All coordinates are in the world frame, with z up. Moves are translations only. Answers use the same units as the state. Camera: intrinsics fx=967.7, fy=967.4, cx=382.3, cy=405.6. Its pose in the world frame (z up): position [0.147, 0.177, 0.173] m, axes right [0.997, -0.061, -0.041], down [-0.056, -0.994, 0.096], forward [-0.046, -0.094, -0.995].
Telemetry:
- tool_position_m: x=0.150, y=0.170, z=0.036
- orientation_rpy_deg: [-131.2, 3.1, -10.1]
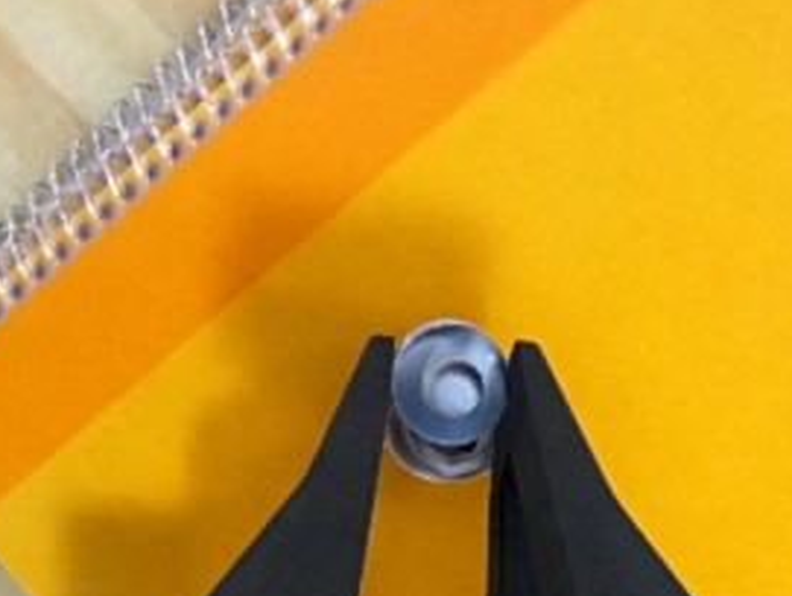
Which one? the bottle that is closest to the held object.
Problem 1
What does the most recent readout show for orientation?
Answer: [-131.2, 3.1, -10.1]
